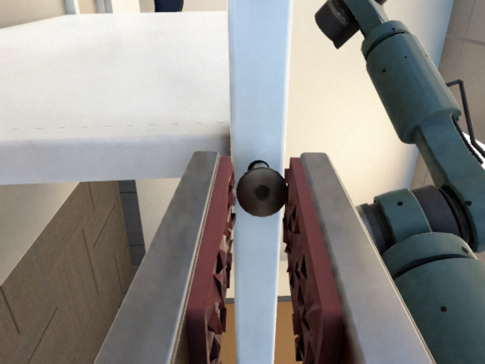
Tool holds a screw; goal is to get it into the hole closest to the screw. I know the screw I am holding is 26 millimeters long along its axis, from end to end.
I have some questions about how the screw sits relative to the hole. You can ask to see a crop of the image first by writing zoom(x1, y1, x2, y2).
zoom(200, 130, 350, 280)
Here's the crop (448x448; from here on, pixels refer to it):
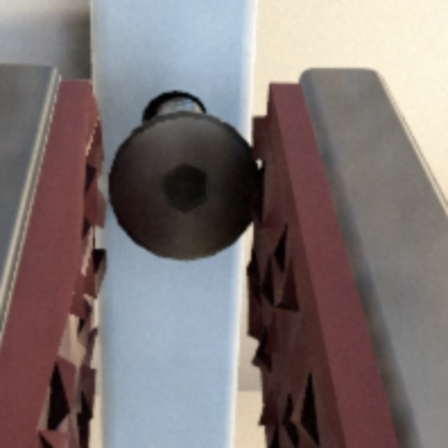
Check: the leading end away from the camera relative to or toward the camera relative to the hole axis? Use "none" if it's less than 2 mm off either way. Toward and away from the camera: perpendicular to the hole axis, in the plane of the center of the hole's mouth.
Toward
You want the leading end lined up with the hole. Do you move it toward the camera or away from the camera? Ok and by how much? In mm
Away, 2.6 mm
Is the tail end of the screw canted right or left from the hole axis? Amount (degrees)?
Left, 1 deg
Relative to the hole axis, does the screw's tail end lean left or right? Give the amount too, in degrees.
Left, 1 deg
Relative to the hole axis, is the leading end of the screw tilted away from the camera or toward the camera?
Away
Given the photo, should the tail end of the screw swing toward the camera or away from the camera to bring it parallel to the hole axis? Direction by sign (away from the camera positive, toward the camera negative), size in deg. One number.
18
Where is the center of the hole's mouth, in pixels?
(174, 120)
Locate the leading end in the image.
(178, 122)
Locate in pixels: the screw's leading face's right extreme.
(204, 117)
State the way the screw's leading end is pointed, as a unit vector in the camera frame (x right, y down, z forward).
[0.03, -0.20, 0.98]
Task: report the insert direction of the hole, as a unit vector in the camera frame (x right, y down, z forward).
[-0.05, -0.49, 0.87]
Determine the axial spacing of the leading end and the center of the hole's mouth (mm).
5.4 mm
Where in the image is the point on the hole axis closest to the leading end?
(180, 147)
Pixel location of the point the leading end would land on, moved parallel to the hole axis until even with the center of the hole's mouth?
(173, 96)
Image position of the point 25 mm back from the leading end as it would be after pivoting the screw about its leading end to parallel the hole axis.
(213, 286)
